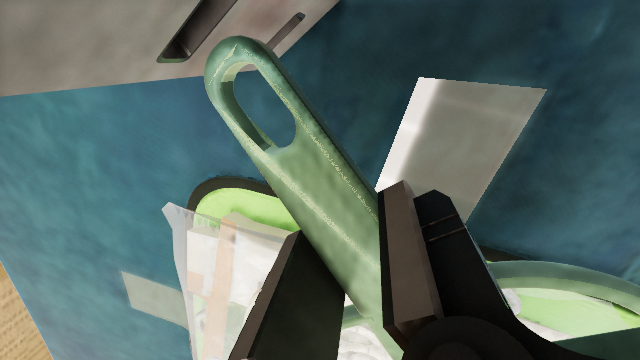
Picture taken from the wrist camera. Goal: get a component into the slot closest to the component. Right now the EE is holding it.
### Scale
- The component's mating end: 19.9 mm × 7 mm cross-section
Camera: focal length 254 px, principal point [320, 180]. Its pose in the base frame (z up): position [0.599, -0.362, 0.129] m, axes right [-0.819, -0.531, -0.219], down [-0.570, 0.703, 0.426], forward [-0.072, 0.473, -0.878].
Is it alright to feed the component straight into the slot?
No. Swing the component's back end 4 degrees right, pivoting on its leading end. Then push it straight in.
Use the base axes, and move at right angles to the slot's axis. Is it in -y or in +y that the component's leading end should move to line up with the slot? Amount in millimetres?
+y, 0.8 mm
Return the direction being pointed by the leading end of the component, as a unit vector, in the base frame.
[0.93, -0.38, -0.05]
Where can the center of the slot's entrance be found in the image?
[201, 24]
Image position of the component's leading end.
[221, 46]
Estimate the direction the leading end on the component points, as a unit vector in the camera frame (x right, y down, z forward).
[-0.55, -0.81, -0.20]
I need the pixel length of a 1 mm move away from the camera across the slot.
2.4
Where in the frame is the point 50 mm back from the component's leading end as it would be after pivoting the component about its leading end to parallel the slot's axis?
[347, 211]
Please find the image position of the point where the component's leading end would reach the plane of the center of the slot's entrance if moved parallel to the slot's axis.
[203, 21]
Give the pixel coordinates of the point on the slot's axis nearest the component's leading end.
[219, 48]
